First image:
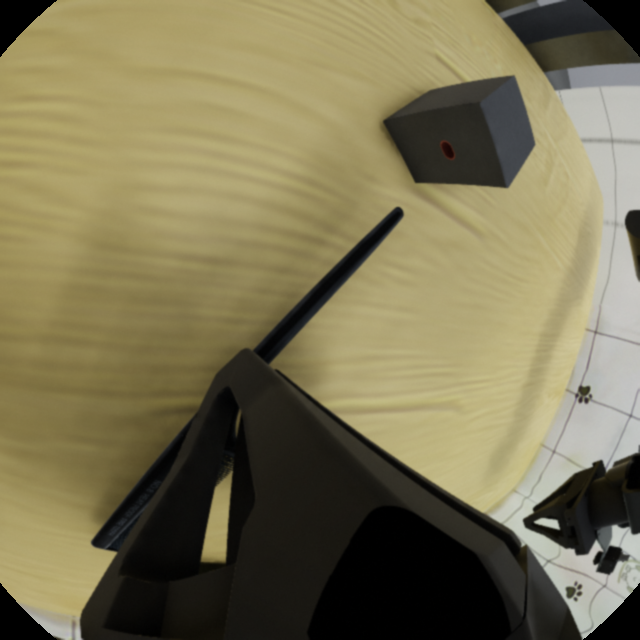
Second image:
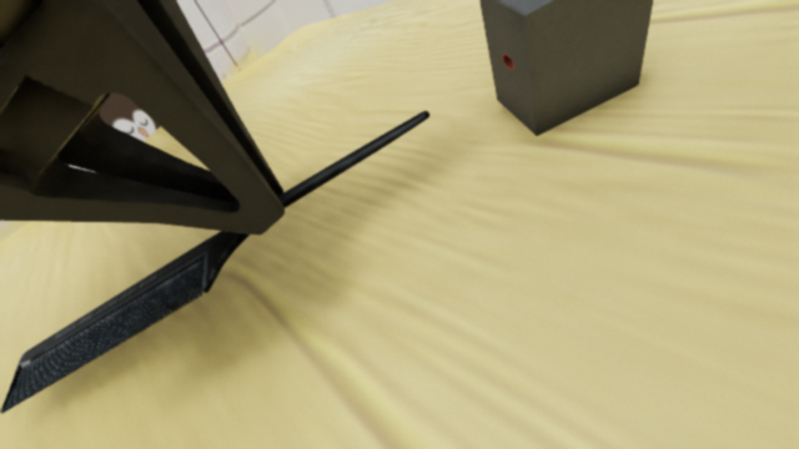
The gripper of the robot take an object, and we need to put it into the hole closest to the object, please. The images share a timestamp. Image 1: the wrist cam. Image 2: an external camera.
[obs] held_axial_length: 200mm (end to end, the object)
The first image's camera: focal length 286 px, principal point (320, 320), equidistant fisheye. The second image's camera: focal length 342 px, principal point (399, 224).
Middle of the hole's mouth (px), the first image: (447, 150)
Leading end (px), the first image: (401, 209)
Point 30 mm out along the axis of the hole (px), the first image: (405, 191)
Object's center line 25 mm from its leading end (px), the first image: (351, 261)
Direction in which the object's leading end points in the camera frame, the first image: [0.69, -0.72, 0.05]
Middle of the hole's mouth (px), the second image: (508, 61)
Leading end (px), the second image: (429, 112)
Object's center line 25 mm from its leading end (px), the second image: (371, 147)
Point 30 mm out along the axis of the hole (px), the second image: (435, 100)
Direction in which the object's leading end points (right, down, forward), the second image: [0.87, -0.49, -0.11]
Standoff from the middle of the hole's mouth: 34.5 mm
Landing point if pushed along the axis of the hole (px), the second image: (514, 67)
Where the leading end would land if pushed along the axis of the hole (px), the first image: (450, 160)
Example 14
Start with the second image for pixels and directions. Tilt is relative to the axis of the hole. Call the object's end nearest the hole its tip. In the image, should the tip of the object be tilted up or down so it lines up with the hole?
down
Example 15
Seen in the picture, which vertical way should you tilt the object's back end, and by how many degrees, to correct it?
Up, 3.1°
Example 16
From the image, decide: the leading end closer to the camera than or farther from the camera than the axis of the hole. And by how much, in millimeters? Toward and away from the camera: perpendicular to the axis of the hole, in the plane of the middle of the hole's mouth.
3.4 mm closer
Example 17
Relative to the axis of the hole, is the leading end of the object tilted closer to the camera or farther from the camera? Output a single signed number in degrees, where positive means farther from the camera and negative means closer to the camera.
-0.7
